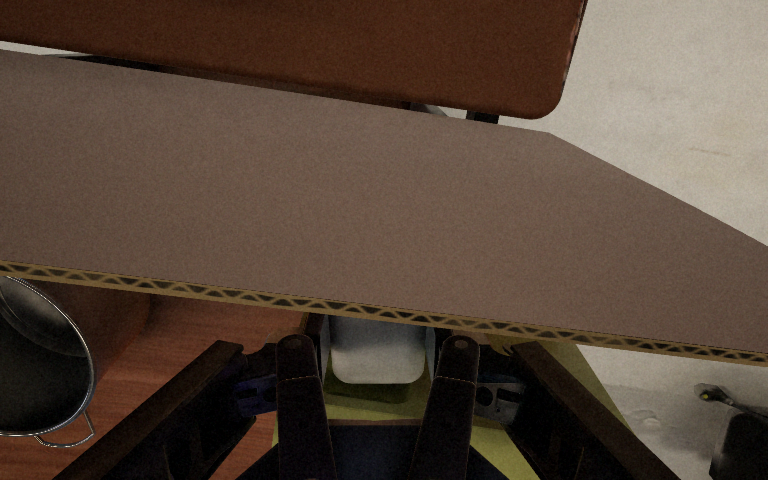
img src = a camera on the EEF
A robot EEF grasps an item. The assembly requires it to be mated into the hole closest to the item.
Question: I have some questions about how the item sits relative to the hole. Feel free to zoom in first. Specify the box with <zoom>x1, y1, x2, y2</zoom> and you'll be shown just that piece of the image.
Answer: <zoom>250, 250, 480, 480</zoom>
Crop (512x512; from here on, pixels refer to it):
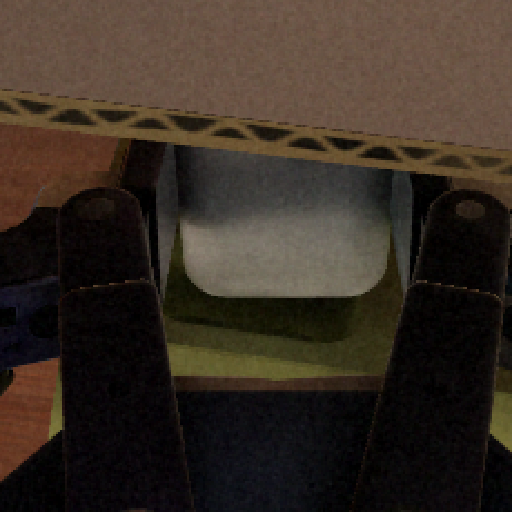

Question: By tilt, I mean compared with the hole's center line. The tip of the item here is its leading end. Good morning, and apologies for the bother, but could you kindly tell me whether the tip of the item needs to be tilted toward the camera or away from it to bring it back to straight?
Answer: Toward

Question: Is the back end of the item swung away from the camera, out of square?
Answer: No

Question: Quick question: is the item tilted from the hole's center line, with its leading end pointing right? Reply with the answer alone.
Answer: yes

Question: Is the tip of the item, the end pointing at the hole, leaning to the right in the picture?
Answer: Yes

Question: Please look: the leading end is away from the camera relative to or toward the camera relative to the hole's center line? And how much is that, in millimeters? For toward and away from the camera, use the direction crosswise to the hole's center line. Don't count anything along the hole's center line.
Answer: 2 mm away

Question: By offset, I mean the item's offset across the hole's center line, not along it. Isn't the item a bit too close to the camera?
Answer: No

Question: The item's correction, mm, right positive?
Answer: -4 mm

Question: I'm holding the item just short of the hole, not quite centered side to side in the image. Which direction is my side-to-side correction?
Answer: Leftward.
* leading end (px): (285, 249)
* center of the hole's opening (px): (255, 284)
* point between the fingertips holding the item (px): (286, 126)
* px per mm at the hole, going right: 5.1
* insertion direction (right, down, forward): [-0.19, 0.91, 0.37]
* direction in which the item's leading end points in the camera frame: [0.00, 0.81, 0.58]
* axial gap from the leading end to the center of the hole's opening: 8 mm
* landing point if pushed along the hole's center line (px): (278, 281)
